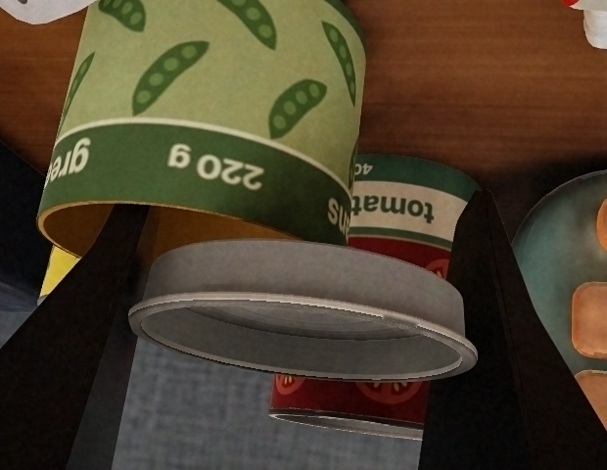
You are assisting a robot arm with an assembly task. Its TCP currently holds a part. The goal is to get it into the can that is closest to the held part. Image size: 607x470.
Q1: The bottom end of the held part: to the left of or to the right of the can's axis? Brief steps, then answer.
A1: Leading end at (305, 293), can at (193, 257)
Gap along the axis ≈ 6.7 mm
Pushed straight in, it lands at (309, 259)
Its miss has a component of 115.4 px right
Scale that way ≈ 4.99 px/mm
Offset = 115.4 / 4.99 = 23.1 mm
Answer: Right
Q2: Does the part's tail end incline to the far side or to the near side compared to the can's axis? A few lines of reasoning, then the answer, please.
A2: If it were straight, the part would be seen about 77° from end-on
It's seen about 74° from end-on
Its tail end leans 77 - 74 = 3° to the near side, so its leading end points to the far side
Answer: Near side
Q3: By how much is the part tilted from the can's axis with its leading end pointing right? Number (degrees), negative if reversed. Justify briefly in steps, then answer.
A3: Leading end at (305, 293)
10 mm back along its center line: (299, 344)
If it were straight, that would be at (298, 345)
The difference has a component of 0.7 px right
At about 5.36 px/mm, that's 0.7 / 5.36 = 0.1 mm
Its tail end leans asin(0.1 / 10) = 1° that way, so its leading end points left
Answer: -1
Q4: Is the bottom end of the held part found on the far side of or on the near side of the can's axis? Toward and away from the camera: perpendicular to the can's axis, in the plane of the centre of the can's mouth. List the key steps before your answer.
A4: Leading end at (305, 293), can at (193, 257)
Gap along the axis ≈ 6.7 mm
Pushed straight in, it lands at (309, 259)
Its miss has a component of 15.1 px to the near side
Scale that way ≈ 1.31 px/mm
Offset = 15.1 / 1.31 = 11.5 mm
Answer: Near side
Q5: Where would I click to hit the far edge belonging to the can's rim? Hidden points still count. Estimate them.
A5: (197, 288)
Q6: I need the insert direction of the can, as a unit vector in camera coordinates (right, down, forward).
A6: [0.13, -0.94, 0.30]
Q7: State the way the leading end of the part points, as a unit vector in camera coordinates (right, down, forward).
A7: [0.11, -0.93, 0.35]
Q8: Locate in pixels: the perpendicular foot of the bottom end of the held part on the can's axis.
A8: (187, 288)
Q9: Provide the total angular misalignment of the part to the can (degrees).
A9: 3 degrees
